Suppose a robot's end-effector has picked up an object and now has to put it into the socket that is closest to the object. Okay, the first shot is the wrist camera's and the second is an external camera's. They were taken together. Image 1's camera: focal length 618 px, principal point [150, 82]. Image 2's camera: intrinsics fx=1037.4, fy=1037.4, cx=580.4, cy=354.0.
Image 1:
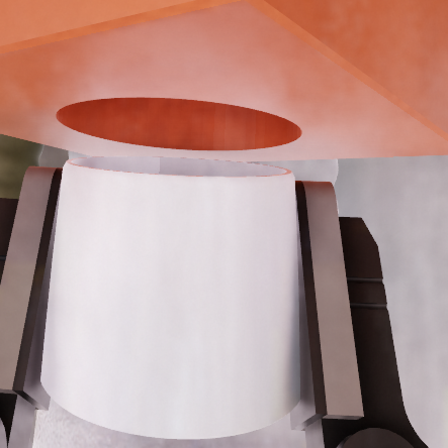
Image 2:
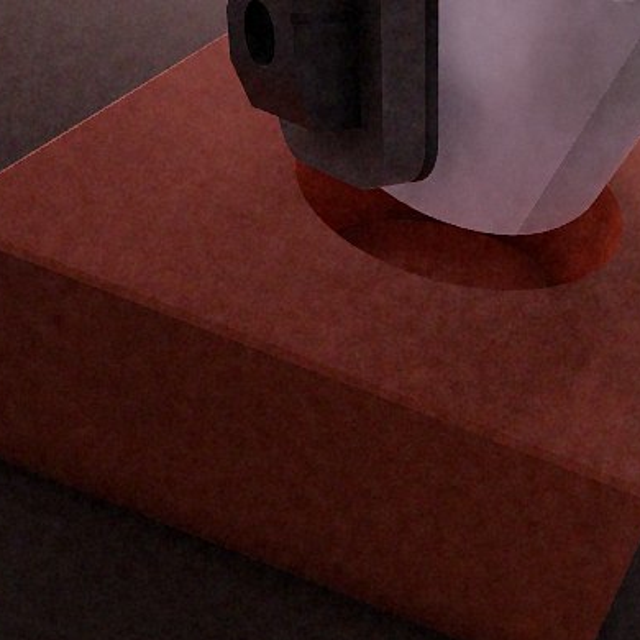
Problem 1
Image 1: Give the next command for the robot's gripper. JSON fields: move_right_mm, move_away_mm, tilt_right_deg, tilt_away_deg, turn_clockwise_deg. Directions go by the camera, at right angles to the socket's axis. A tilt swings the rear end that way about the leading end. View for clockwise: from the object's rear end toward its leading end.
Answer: {"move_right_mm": -0.6, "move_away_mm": 3.7, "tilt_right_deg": -2, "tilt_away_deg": -13, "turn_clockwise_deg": 0}
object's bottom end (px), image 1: [177, 164]
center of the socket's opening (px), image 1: [177, 128]
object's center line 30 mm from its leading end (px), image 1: [171, 339]
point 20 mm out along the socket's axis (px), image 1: [169, 240]
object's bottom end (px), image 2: [464, 126]
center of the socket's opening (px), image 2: [465, 187]
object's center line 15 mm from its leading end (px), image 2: [505, 34]
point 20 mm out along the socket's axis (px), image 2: [497, 49]
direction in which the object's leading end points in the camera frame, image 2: [-0.41, 0.60, 0.69]
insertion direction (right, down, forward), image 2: [-0.26, 0.75, 0.61]
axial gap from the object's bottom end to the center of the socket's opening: 7 mm
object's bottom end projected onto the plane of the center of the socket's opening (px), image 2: [454, 172]
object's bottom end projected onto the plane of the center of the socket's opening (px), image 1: [180, 124]
